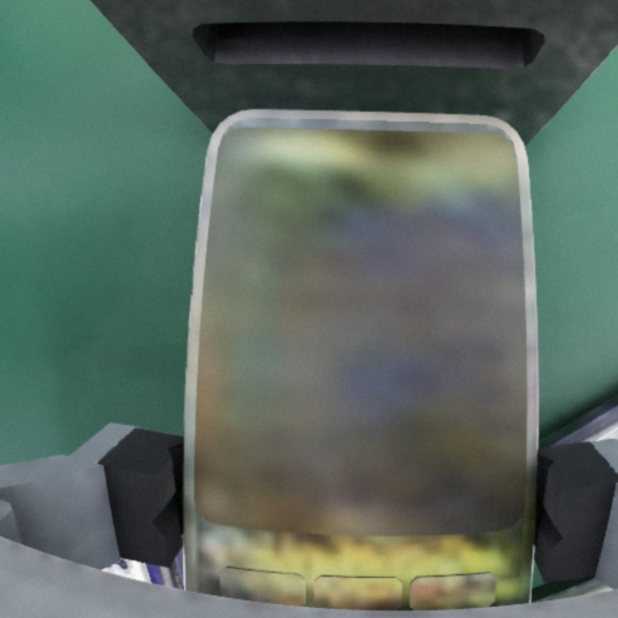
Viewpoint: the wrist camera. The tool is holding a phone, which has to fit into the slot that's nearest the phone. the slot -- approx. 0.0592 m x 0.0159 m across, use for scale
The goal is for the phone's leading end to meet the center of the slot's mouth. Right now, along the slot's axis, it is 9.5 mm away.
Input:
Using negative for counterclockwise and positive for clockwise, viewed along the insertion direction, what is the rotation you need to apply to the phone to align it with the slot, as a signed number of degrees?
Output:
-2°
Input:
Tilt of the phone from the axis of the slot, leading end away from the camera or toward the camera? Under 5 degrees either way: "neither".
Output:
Away
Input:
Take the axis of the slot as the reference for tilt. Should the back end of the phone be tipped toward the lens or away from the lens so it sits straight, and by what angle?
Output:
Away from the lens, 6°
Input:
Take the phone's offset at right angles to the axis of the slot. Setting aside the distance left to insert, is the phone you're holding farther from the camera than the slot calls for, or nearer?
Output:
Farther
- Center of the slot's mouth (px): (367, 44)
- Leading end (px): (368, 120)
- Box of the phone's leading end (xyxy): [228, 103, 509, 136]
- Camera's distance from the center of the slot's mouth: 9.1 cm
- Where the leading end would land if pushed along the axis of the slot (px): (369, 72)
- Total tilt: 6 degrees
